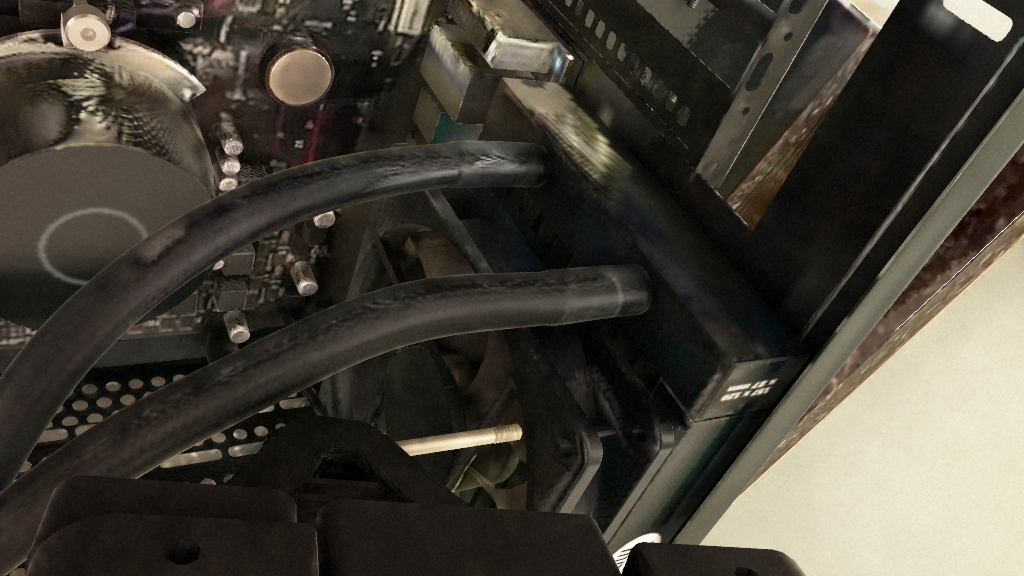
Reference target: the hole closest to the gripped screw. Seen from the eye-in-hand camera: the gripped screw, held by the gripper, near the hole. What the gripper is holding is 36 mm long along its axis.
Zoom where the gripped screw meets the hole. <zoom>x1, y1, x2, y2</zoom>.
<zoom>380, 286, 670, 576</zoom>
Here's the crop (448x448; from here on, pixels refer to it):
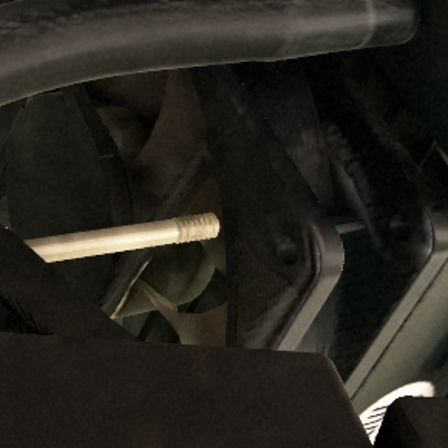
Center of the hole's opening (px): [288, 251]
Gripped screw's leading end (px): [215, 224]
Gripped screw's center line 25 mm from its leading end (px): [45, 249]
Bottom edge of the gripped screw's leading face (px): [217, 237]
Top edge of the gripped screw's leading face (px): [213, 211]
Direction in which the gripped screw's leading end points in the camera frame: [0.86, -0.04, 0.51]
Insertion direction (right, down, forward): [0.85, -0.06, 0.53]
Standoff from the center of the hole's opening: 13 mm
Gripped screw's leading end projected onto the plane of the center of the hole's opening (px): [292, 211]
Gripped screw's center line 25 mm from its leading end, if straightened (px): [48, 253]

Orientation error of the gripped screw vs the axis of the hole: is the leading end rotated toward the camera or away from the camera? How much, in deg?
Toward, 1 degree

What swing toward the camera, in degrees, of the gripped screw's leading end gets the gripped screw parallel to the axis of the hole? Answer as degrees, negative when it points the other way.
-1

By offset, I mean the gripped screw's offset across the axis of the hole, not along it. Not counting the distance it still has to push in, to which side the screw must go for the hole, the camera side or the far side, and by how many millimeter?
To the far side, 3 mm.

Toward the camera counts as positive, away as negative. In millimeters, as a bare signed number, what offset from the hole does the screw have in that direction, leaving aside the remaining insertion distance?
3

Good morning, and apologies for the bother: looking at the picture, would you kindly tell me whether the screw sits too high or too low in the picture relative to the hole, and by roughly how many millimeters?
Too high, by 5 mm

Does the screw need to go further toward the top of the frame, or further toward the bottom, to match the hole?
Further toward the bottom
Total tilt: 2 degrees
